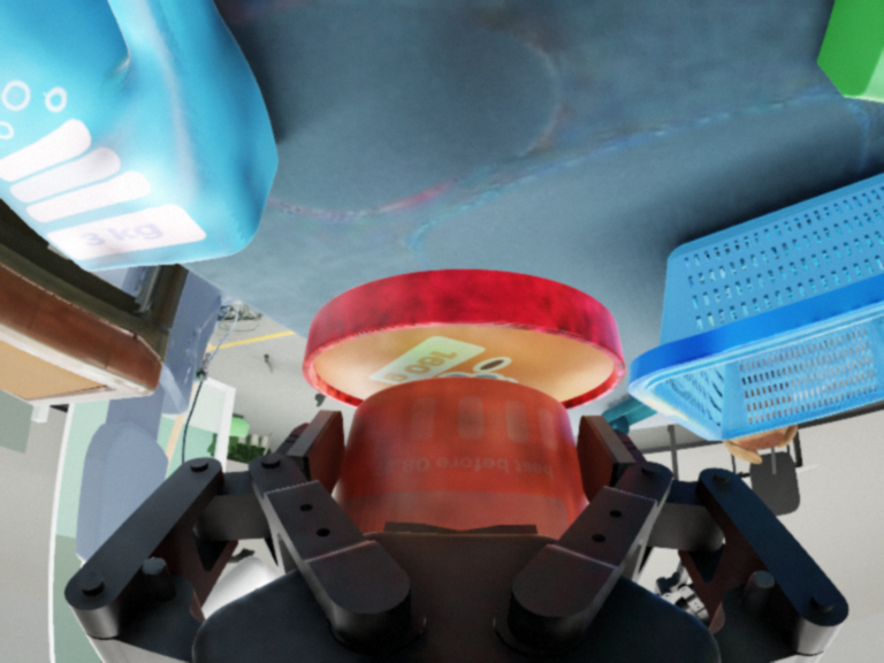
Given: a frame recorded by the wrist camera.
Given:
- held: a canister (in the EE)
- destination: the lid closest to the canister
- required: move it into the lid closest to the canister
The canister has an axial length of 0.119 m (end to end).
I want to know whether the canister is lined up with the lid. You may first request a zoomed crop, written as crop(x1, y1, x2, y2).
crop(220, 160, 710, 650)
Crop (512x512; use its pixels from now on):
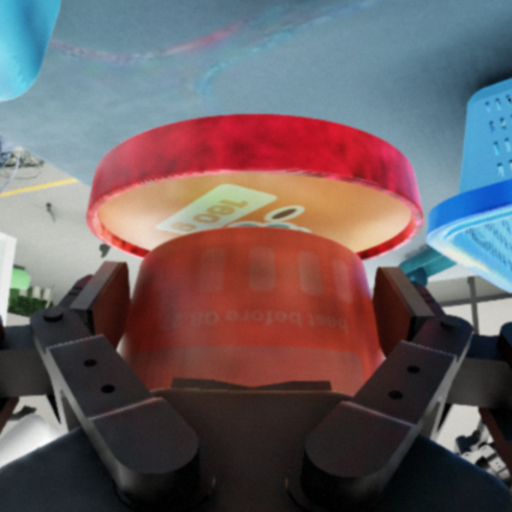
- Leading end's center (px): (252, 278)
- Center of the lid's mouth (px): (254, 239)
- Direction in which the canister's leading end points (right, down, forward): [0.03, -0.82, 0.57]
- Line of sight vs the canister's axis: 67 deg
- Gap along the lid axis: 11 mm
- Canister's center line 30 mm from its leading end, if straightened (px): (251, 359)
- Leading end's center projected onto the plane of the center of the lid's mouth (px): (252, 251)
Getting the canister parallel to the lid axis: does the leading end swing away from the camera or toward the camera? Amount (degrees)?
Toward, 11 deg
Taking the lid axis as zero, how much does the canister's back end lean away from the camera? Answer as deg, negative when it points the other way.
-11
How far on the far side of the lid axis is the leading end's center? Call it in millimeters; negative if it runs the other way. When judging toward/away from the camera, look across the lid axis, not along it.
16
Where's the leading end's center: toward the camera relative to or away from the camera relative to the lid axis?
Away
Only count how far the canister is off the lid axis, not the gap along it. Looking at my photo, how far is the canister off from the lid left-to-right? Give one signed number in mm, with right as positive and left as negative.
-1 mm
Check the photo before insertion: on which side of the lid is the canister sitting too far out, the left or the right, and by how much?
The left, 1 mm
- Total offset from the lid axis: 16 mm
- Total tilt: 11 deg
